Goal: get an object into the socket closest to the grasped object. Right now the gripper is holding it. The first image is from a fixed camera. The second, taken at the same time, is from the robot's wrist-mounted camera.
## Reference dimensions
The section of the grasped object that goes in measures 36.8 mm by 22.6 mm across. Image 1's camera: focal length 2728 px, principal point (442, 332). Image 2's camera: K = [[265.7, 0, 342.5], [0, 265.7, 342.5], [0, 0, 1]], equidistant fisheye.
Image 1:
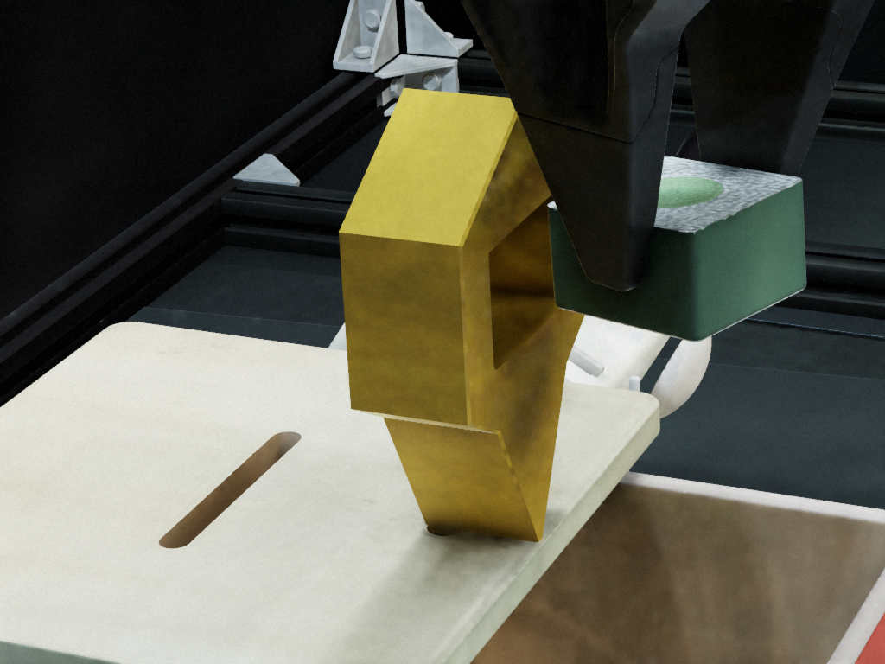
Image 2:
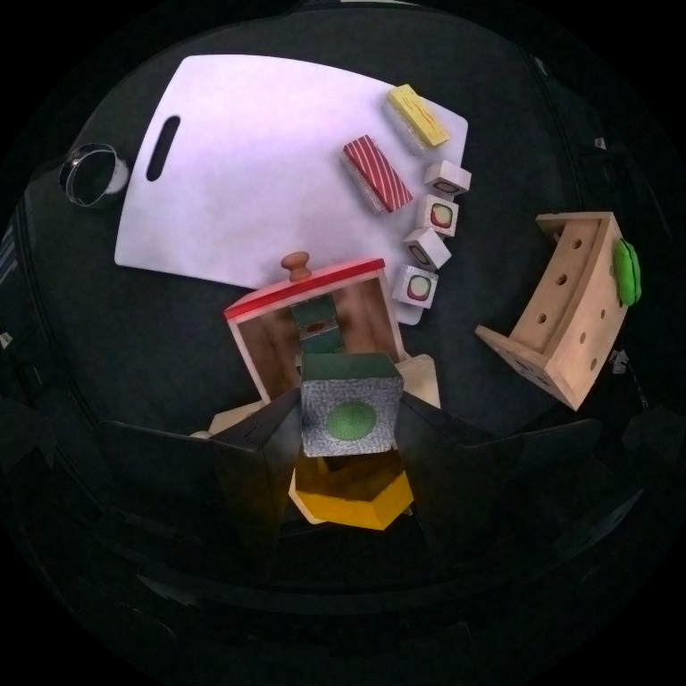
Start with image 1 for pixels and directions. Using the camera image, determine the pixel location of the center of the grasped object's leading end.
(605, 230)

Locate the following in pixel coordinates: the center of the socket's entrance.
(530, 276)

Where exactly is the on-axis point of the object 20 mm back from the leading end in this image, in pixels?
(684, 246)

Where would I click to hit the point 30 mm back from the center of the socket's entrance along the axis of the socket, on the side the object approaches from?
(669, 292)

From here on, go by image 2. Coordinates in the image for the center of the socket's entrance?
(354, 445)

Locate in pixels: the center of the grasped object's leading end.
(344, 438)

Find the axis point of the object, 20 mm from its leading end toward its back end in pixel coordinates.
(346, 402)

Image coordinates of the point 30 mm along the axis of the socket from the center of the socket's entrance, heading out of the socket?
(336, 400)

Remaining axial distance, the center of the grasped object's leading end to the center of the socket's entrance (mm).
15.9 mm

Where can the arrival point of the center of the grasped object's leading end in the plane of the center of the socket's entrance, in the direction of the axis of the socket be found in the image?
(354, 461)

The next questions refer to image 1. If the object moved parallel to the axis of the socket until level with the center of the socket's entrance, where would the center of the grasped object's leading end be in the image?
(531, 222)

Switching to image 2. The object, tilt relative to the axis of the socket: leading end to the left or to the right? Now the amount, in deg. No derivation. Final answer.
18° left

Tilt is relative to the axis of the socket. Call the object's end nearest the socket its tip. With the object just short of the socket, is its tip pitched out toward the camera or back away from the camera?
Back away from the camera

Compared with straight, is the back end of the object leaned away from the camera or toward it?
Toward the camera

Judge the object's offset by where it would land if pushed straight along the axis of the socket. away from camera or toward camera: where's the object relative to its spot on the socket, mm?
toward camera, 10.8 mm

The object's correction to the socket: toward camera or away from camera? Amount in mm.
Away from camera, 10.8 mm.

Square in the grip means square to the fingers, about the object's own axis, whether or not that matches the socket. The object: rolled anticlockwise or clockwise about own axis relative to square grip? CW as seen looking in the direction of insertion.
anticlockwise

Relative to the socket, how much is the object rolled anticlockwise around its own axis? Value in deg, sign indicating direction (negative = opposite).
-1

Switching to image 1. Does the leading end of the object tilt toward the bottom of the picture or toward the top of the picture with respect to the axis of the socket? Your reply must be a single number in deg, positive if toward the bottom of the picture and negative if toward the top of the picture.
-4

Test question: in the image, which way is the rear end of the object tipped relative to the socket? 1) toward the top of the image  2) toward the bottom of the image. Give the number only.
2
